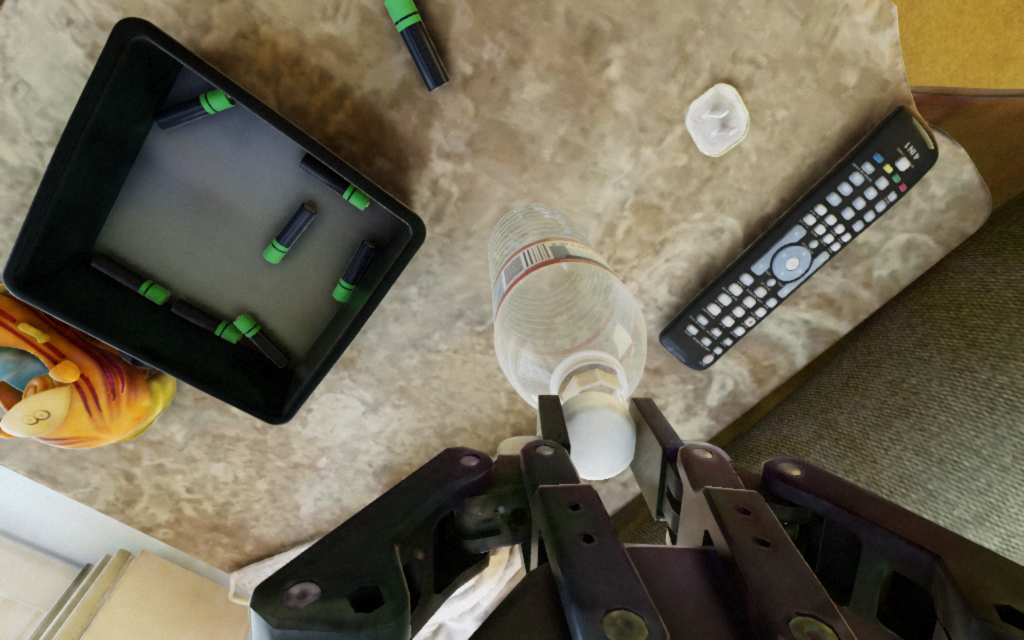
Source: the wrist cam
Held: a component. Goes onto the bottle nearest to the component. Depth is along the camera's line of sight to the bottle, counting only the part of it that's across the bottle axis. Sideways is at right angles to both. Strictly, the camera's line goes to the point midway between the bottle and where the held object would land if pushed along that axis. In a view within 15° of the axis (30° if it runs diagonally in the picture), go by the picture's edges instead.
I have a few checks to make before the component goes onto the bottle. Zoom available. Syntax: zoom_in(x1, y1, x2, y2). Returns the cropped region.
zoom_in(540, 370, 670, 500)
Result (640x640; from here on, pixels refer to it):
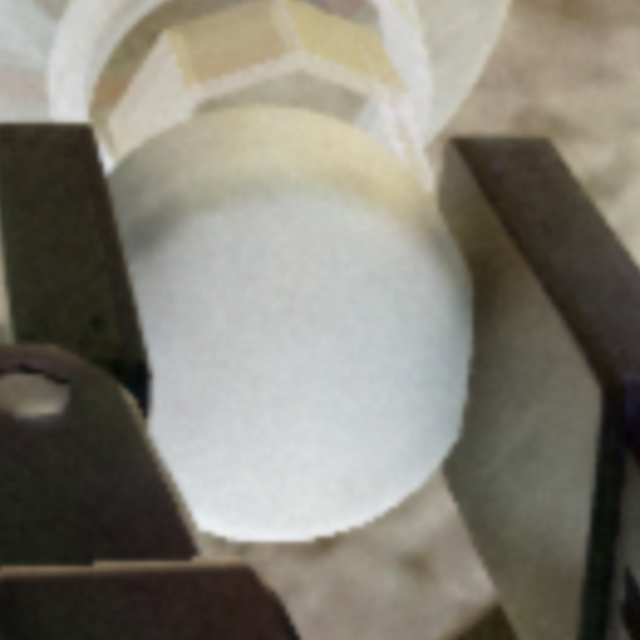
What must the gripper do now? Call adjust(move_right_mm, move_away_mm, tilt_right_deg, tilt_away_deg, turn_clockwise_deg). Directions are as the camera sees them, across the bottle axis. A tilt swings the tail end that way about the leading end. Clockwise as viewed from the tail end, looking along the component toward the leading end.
adjust(4.2, -3.3, -1, 14, 0)
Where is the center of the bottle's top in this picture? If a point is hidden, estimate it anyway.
(281, 186)
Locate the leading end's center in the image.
(255, 292)
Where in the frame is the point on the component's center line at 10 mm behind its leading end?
(280, 357)
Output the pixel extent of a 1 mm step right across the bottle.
14.6
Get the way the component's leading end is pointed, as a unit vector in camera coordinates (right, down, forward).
[-0.01, -0.20, 0.98]
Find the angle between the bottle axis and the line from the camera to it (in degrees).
37°
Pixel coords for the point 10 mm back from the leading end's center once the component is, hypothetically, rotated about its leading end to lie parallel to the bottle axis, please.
(289, 389)
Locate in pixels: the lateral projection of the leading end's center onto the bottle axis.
(301, 235)
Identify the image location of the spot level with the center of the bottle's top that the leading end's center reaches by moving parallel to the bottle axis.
(237, 242)
